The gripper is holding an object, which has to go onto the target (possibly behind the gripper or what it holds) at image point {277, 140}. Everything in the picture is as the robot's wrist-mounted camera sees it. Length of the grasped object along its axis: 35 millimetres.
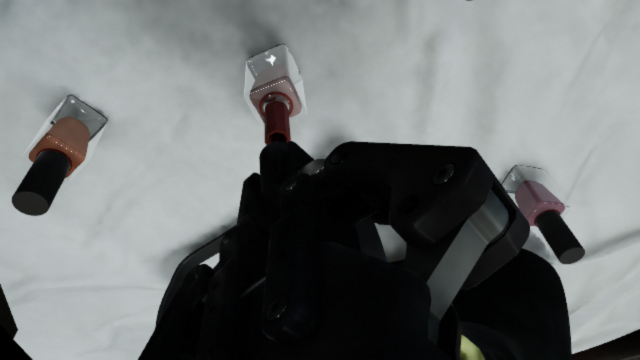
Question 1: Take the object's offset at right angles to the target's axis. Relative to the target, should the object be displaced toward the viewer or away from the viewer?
Away from the viewer

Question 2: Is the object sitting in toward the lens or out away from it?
in

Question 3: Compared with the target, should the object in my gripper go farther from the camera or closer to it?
It should go farther from the camera.

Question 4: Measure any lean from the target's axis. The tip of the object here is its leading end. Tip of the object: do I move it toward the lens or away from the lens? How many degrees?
Toward the lens, 8°

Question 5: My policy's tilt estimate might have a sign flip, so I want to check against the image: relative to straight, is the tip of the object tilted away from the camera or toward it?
The tip is tilted away from the camera.
